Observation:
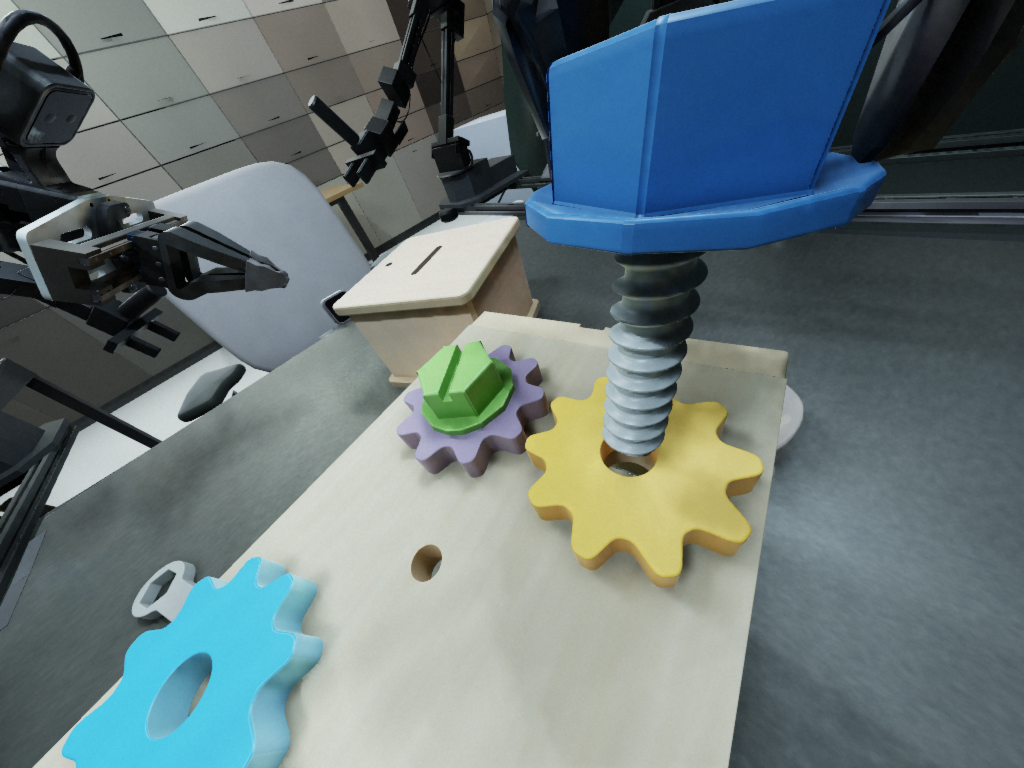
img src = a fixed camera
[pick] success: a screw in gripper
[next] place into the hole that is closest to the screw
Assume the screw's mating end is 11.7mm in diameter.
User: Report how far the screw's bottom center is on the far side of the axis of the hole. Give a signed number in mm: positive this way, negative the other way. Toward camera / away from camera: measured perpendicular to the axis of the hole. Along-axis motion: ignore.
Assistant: -4.6
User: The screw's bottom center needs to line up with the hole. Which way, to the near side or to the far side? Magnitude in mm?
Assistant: 4.6 mm to the far side
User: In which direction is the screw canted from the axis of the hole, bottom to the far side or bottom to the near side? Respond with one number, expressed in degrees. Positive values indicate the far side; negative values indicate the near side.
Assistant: -6.6
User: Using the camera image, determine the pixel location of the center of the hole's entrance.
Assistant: (627, 451)
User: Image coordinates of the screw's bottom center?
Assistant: (629, 438)
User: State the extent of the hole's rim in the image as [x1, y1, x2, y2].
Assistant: [600, 429, 657, 476]
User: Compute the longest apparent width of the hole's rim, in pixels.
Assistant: 58
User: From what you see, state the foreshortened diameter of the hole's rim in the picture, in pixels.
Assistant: 46
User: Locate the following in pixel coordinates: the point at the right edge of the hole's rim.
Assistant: (657, 452)
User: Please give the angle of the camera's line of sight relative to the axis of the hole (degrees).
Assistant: 31.2
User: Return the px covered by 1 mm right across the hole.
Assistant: 4.3
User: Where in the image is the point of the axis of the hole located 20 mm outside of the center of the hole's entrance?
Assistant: (625, 400)
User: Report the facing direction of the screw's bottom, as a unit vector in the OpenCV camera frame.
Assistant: [0.14, 0.76, 0.64]
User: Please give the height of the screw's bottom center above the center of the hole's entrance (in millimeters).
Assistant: 13.0
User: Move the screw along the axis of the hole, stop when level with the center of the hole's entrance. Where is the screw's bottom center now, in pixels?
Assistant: (630, 468)
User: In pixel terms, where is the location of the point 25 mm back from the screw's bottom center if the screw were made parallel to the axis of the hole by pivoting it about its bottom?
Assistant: (626, 348)
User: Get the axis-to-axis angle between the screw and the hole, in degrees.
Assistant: 9.3
